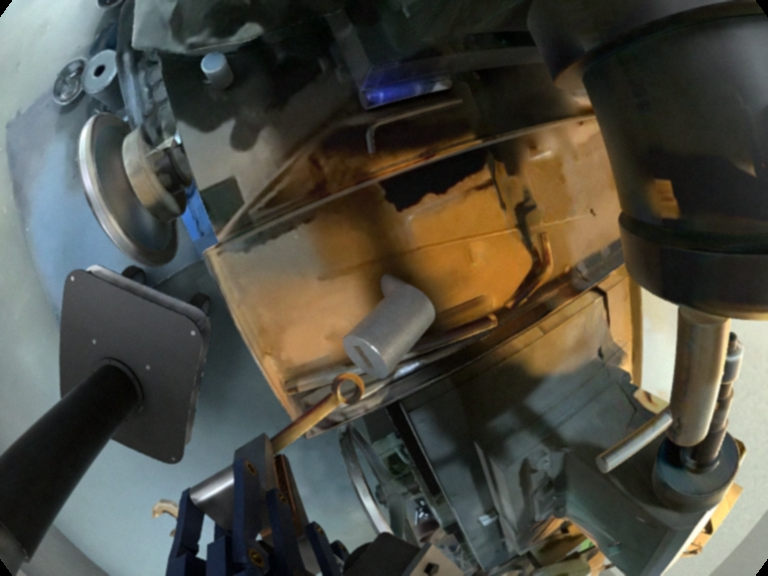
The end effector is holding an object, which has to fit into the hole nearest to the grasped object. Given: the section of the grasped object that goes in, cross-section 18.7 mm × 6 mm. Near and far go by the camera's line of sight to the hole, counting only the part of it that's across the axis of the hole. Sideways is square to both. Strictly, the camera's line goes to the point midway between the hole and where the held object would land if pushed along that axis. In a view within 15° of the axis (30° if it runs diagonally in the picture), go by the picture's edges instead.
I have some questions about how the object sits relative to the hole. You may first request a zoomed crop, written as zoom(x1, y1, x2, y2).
zoom(250, 320, 430, 500)
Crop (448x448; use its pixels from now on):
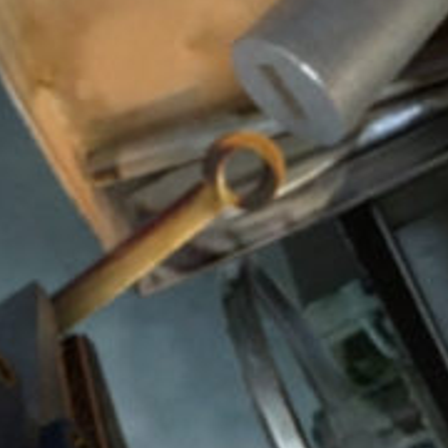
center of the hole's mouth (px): [284, 94]
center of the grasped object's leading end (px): [273, 146]
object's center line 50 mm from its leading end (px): [109, 276]
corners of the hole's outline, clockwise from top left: [256, 64], [271, 65], [313, 123], [297, 121]
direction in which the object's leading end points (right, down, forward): [0.72, -0.53, 0.44]
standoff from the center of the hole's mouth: 12.7 mm
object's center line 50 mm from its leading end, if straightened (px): [130, 297]
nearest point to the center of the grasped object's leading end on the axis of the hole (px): [252, 129]
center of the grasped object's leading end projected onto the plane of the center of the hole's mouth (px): [305, 110]
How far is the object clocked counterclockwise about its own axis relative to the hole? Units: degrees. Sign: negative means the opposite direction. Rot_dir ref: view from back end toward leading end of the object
11.8
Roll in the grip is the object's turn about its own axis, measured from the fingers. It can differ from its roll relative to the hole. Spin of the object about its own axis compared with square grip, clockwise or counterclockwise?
counterclockwise
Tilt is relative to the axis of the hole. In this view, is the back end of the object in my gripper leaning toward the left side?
Yes
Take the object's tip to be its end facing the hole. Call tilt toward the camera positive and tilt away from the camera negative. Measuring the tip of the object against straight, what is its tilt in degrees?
+8.0°
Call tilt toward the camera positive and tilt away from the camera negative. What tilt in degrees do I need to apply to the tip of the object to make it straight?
-8.0°
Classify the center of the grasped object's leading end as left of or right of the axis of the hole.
right
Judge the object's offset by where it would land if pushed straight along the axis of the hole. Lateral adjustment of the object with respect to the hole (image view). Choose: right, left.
Left
